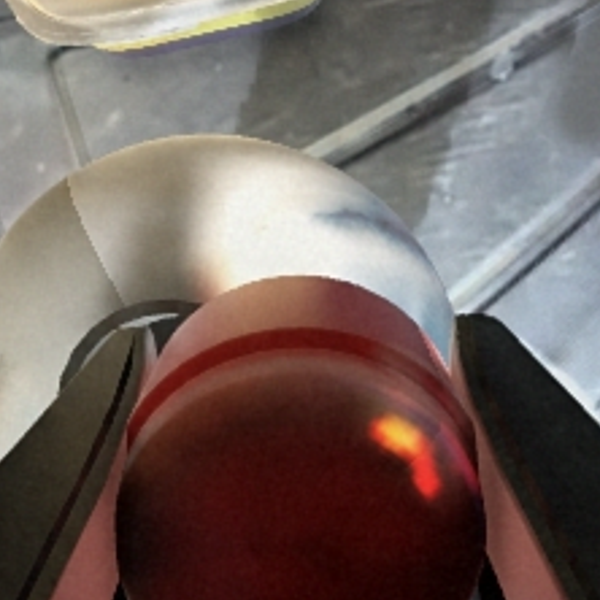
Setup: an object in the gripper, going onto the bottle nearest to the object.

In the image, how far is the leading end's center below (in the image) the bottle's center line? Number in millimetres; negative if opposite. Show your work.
Leading end at (299, 418), bottle at (168, 411)
Gap along the axis ≈ 5.8 mm
Pushed straight on, it lands at (300, 413)
Its miss has a component of 0.7 px toward the bottom of the picture
Scale that way ≈ 10.07 px/mm
Offset = 0.7 / 10.07 = 0.1 mm
=> 0.1
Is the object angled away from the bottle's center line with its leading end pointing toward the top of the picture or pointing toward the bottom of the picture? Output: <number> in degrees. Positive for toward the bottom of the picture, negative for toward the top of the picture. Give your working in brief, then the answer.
Leading end at (299, 418)
30 mm back along its center line: (300, 558)
If it were straight, that would be at (296, 455)
The difference has a component of 105.2 px toward the bottom of the picture
At about 14.71 px/mm, that's 105.2 / 14.71 = 7.2 mm
Its tail end leans asin(7.2 / 30) = 14° that way, so its leading end points toward the top of the picture
=> -14
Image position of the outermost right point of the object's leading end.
(451, 415)
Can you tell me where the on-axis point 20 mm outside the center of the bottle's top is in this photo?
(136, 429)
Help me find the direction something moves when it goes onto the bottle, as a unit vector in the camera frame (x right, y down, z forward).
[0.02, 0.25, 0.97]
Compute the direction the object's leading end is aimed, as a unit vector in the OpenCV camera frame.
[0.01, 0.02, 1.00]
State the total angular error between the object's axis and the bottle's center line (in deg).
14 deg
